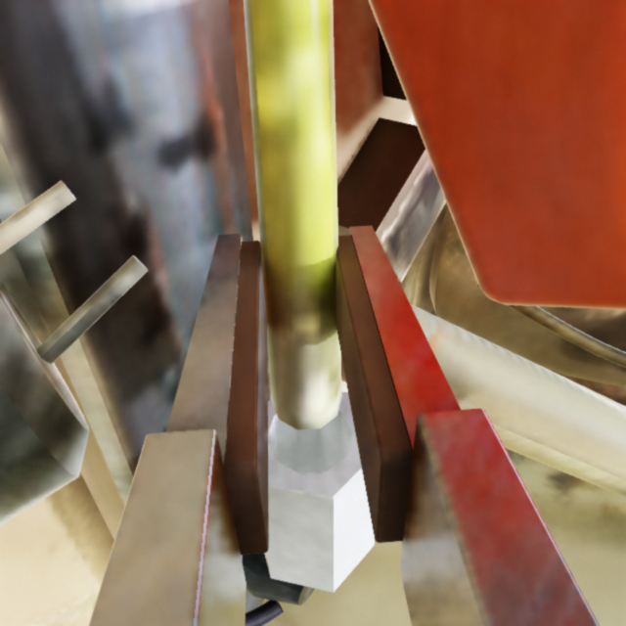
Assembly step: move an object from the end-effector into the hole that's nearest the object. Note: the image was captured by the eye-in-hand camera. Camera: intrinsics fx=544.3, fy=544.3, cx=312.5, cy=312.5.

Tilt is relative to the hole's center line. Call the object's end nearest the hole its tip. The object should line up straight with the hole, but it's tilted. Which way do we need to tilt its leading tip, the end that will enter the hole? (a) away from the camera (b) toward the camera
b
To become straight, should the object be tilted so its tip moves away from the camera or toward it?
It should be tilted so its tip moves toward the camera.
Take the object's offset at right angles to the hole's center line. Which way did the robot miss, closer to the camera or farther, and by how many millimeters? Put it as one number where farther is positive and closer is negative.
-2.9 mm
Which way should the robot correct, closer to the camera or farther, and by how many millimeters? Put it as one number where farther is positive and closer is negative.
+2.9 mm
